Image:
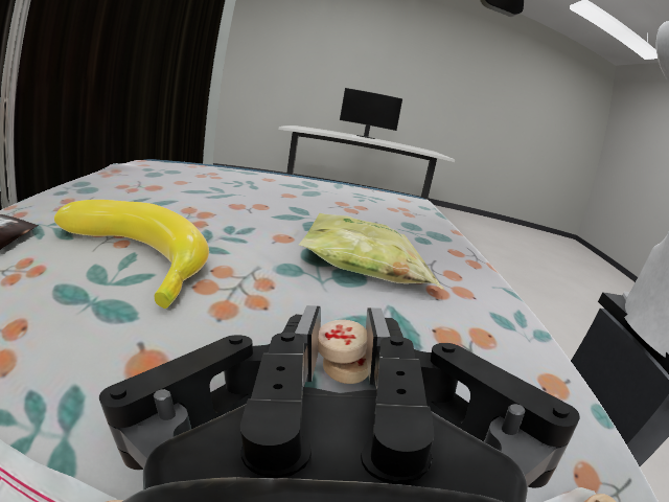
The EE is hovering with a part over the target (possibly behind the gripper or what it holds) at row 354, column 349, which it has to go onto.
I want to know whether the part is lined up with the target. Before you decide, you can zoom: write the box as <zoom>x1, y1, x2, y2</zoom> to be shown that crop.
<zoom>290, 280, 410, 400</zoom>
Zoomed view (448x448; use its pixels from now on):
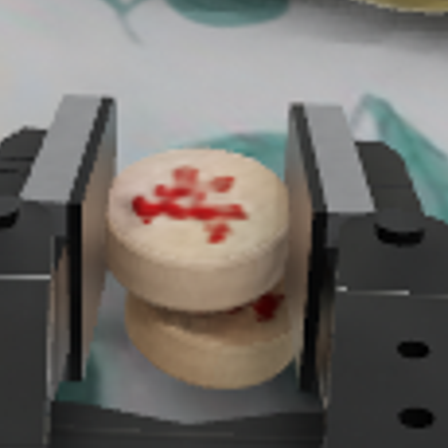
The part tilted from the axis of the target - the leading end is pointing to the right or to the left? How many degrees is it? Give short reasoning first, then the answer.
Leading end at [196, 254]
10 mm back along its center line: [199, 195]
If it were straight, that would be at [210, 196]
The difference has a component of 11.5 px to the left
At about 7.79 px/mm, that's 11.5 / 7.79 = 1.5 mm
Its top leans asin(1.5 / 10) = 9° that way, so its leading end points to the right
So: Right, 9 deg
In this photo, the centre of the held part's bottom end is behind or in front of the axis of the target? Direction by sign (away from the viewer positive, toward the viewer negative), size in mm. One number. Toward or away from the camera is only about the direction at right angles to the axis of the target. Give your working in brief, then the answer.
Leading end at [196, 254], target at [223, 280]
Gap along the axis ≈ 4.1 mm
Pushed straight on, it lands at [191, 277]
Its miss has a component of 4.5 px toward the viewer
Scale that way ≈ 4.79 px/mm
Offset = 4.5 / 4.79 = 0.9 mm
So: -0.9
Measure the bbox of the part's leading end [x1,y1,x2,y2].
[103, 198, 289, 317]
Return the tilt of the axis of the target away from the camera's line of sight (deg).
50 deg
